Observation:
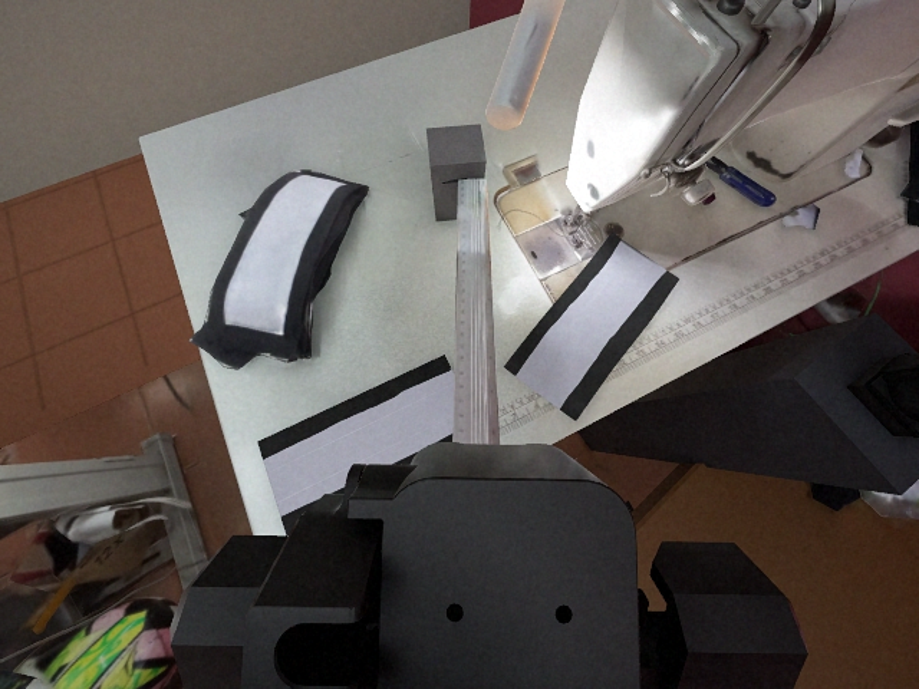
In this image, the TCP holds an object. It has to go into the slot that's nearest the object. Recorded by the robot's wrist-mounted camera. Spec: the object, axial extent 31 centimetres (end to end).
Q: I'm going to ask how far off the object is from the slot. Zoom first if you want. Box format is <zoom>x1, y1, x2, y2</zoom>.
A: <zoom>380, 150, 530, 300</zoom>
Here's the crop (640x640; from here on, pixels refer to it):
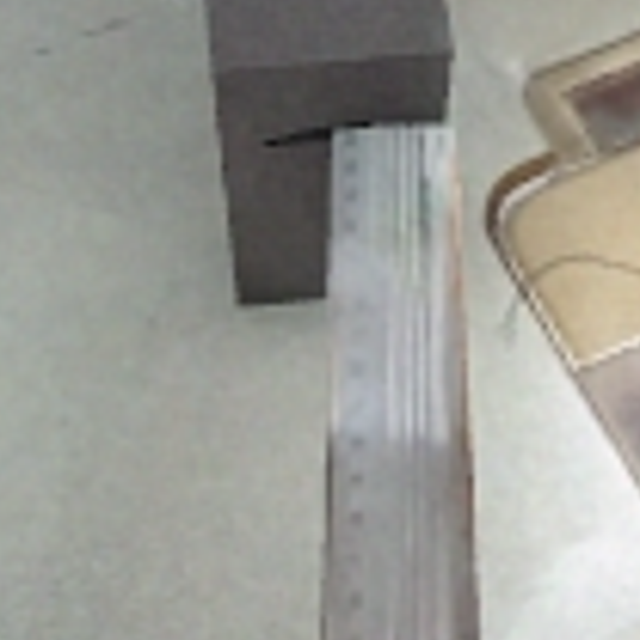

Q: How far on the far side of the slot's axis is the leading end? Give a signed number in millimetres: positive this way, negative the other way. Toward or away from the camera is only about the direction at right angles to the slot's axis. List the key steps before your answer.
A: Leading end at (393, 129), slot at (326, 134)
Gap along the axis ≈ 2.5 mm
Pushed straight in, it lands at (392, 120)
Its miss has a component of 2.2 px nearer to the camera
Scale that way ≈ 3.11 px/mm
Offset = 2.2 / 3.11 = 0.7 mm
Answer: -0.7

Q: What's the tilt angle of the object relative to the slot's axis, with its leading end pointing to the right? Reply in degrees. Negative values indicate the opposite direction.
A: 5

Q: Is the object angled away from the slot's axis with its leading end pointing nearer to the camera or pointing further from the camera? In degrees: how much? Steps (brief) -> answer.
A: Leading end at (393, 129)
50 mm back along its center line: (395, 273)
If it were straight, that would be at (419, 308)
The difference has a component of 32.3 px nearer to the camera
At about 2.79 px/mm, that's 32.3 / 2.79 = 11.6 mm
Its tail end leans asin(11.6 / 50) = 13° that way, so its leading end points further from the camera
Answer: 13° further

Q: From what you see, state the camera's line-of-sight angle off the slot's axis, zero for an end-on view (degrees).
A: 48

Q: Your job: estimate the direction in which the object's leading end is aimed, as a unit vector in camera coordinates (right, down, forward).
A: [0.01, -0.88, 0.47]
